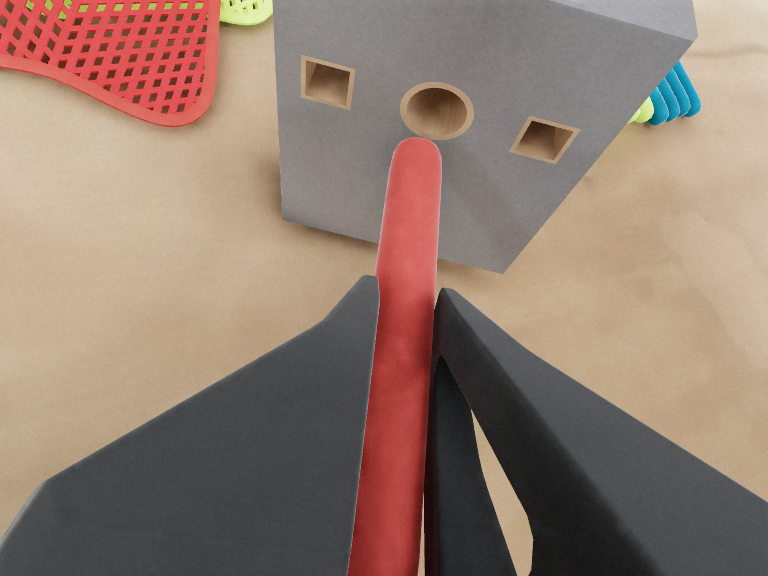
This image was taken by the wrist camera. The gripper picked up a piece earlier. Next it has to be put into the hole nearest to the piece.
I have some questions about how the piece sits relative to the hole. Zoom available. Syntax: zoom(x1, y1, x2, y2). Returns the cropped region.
zoom(280, 30, 620, 370)
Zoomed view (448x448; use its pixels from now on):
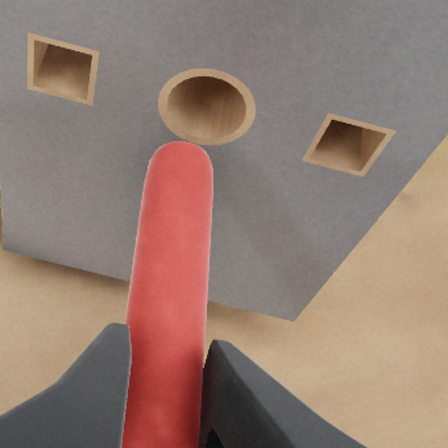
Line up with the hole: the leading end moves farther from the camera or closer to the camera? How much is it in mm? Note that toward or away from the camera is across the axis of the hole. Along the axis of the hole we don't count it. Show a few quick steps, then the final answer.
Leading end at (181, 161), hole at (206, 109)
Gap along the axis ≈ 14.6 mm
Pushed straight in, it lands at (192, 107)
Its miss has a component of 1.1 px farther from the camera
Scale that way ≈ 3.8 px/mm
Offset = 1.1 / 3.8 = 0.3 mm
Answer: Closer, 0.3 mm
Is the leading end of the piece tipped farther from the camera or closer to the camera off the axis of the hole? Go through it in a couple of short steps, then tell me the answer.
If it were straight, the piece would be seen about 48° from end-on
It's seen about 46° from end-on
Its back end leans 48 - 46 = 2° closer to the camera, so its leading end points farther from the camera
Answer: Farther
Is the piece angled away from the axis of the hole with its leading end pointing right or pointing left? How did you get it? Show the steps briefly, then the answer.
Leading end at (181, 161)
50 mm back along its center line: (158, 396)
If it were straight, that would be at (132, 396)
The difference has a component of 25.0 px right
At about 6.29 px/mm, that's 25.0 / 6.29 = 4.0 mm
Its back end leans asin(4.0 / 50) = 5° that way, so its leading end points left
Answer: Left
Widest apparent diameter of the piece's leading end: 62 px
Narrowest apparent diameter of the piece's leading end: 44 px
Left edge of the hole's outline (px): (166, 101)
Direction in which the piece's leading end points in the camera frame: [0.10, -0.87, 0.47]
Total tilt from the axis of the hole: 5 degrees
